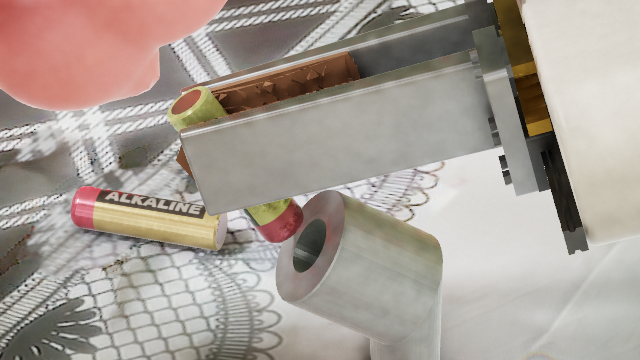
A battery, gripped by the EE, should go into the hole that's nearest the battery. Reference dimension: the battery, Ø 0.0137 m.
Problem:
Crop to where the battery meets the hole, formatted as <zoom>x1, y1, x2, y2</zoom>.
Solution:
<zoom>220, 190, 330, 300</zoom>
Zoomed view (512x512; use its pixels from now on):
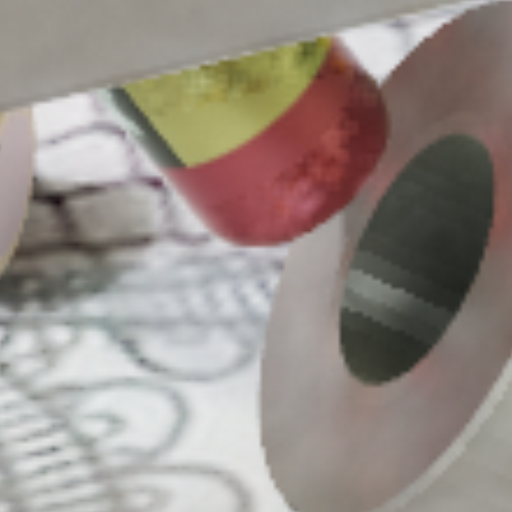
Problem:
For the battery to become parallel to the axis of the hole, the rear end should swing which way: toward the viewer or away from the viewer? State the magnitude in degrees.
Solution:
Away, 4 degrees
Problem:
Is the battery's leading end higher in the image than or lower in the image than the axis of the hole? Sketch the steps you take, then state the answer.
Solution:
Leading end at (321, 194), hole at (416, 258)
Gap along the axis ≈ 6.7 mm
Pushed straight in, it lands at (411, 235)
Its miss has a component of 19.7 px toward the top of the picture
Scale that way ≈ 16.48 px/mm
Offset = 19.7 / 16.48 = 1.2 mm
=> Higher
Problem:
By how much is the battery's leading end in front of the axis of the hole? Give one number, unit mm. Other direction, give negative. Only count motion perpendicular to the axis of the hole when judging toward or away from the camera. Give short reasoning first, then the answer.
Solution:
Leading end at (321, 194), hole at (416, 258)
Gap along the axis ≈ 6.7 mm
Pushed straight in, it lands at (411, 235)
Its miss has a component of 13.9 px away from the viewer
Scale that way ≈ 7.36 px/mm
Offset = 13.9 / 7.36 = 1.9 mm
=> -1.9
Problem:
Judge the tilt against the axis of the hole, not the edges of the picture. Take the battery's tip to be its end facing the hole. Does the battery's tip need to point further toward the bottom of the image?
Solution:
No
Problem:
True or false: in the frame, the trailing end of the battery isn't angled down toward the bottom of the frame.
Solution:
True
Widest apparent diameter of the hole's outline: 271 px
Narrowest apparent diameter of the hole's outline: 121 px
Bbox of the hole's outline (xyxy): [339, 134, 495, 384]
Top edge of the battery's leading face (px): (389, 126)
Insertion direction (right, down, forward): [0.81, 0.38, 0.44]
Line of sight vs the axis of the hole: 63 degrees
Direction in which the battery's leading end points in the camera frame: [0.55, 0.71, 0.44]
